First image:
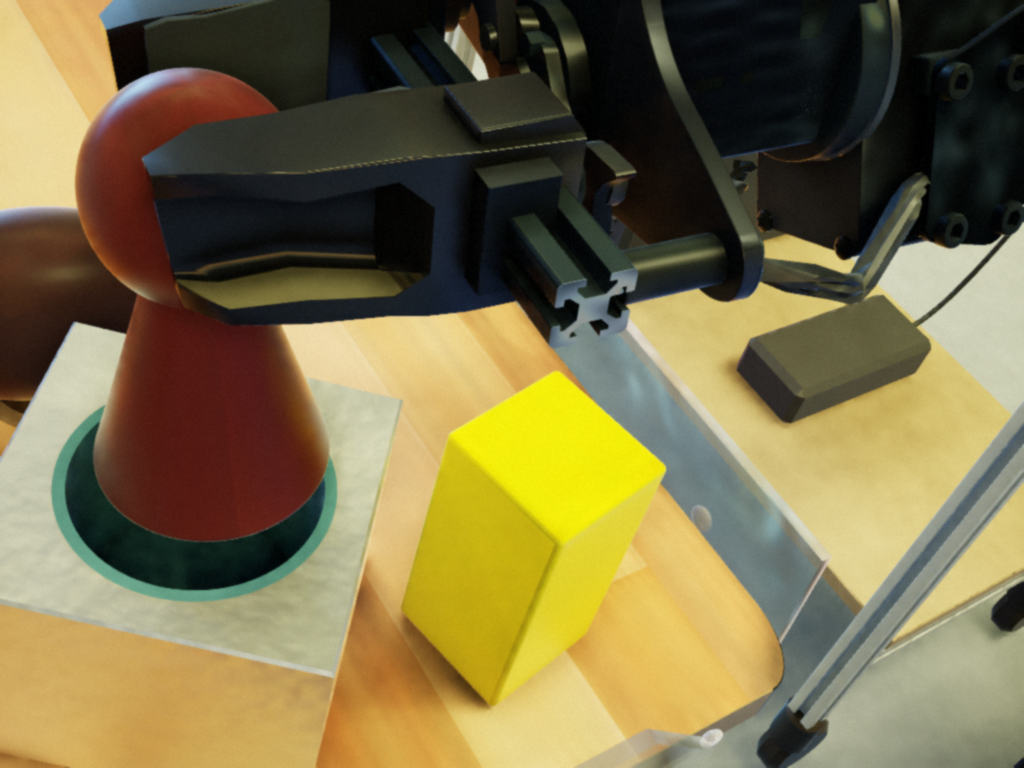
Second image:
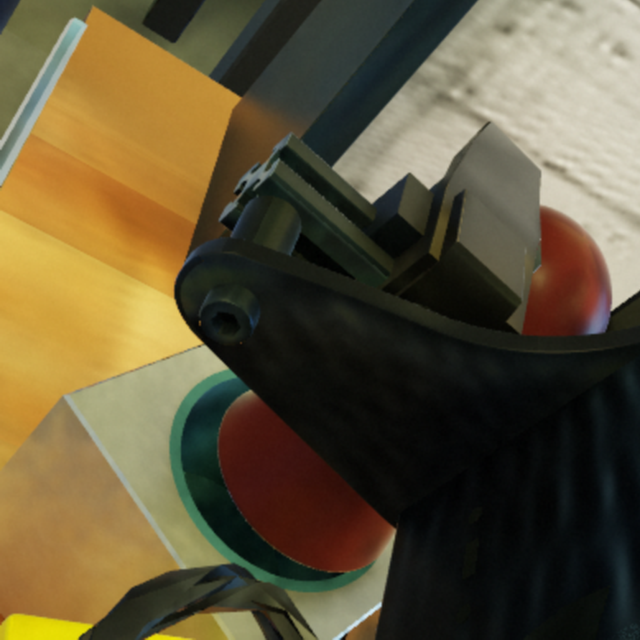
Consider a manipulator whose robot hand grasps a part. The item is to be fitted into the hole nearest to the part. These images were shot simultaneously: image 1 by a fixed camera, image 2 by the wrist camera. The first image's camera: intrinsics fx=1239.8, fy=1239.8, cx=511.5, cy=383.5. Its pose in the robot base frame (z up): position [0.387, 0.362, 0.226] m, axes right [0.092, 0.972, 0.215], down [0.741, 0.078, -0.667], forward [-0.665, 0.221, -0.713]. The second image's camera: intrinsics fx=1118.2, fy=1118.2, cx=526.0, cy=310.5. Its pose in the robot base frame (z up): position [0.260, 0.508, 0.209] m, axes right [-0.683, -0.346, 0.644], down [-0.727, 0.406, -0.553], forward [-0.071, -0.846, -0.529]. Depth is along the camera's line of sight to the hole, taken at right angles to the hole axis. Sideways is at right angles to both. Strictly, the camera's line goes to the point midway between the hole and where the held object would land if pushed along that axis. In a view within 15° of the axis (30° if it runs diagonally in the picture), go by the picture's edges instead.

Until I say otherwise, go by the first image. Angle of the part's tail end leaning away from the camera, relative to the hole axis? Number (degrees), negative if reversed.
0.8
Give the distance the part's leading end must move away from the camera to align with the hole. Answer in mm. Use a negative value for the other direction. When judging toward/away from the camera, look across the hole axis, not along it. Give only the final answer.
-3.0
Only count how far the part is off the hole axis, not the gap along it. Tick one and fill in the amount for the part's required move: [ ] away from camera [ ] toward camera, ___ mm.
Toward camera, 3.0 mm
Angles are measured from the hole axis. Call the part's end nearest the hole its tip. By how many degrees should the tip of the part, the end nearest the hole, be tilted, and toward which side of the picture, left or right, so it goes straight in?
5.1° to the left
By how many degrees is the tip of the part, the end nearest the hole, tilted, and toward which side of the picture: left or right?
5.1° to the right
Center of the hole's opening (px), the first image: [198, 483]
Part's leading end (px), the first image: [214, 450]
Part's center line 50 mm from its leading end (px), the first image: [197, 222]
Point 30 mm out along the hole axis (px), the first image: [205, 363]
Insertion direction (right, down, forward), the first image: [-0.22, 0.67, 0.71]
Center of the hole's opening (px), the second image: [287, 473]
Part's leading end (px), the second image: [307, 478]
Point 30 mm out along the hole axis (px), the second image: [379, 391]
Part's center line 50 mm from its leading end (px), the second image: [488, 321]
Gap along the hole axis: 5.2 mm
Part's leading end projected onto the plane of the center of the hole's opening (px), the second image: [292, 491]
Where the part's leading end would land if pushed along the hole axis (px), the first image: [212, 469]
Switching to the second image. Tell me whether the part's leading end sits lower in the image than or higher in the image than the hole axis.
Lower
